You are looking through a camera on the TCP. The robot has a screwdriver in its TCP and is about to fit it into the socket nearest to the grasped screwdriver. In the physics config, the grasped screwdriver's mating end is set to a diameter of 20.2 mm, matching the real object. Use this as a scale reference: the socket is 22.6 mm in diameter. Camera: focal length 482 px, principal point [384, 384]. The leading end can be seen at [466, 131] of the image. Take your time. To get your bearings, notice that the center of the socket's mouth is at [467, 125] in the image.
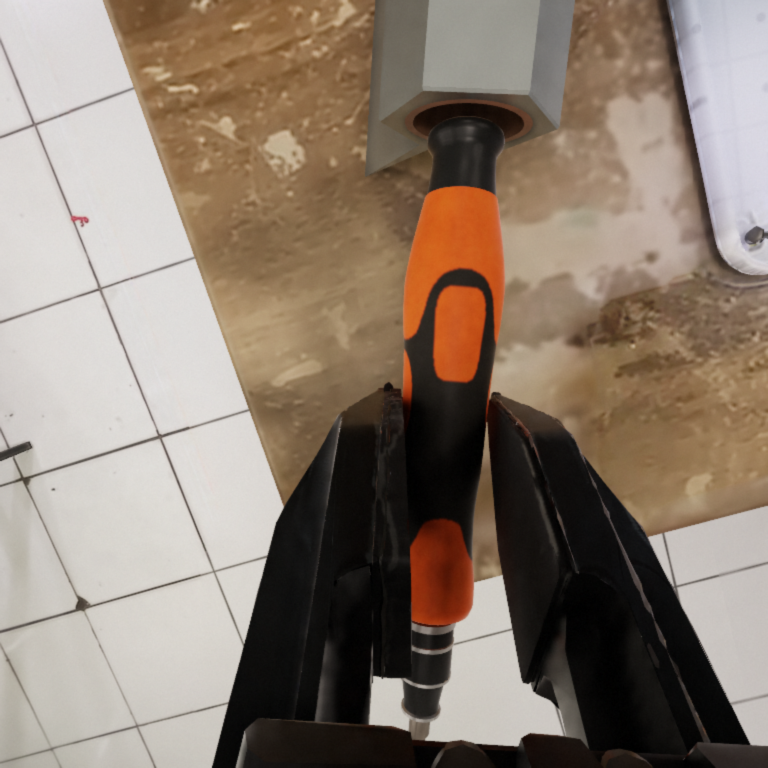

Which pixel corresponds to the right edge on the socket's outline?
[523, 126]
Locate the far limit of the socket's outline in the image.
[465, 143]
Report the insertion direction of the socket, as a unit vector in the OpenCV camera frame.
[0.07, -0.98, -0.17]
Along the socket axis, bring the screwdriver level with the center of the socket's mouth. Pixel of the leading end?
[467, 124]
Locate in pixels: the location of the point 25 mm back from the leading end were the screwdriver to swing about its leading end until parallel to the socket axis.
[454, 256]
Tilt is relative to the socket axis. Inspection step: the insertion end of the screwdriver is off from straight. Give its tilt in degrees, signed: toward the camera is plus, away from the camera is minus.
-9°
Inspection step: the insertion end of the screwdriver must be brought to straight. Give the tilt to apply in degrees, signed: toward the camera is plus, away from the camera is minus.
9°
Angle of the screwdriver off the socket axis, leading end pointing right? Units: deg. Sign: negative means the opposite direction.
-1
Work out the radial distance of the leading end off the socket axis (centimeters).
0.1
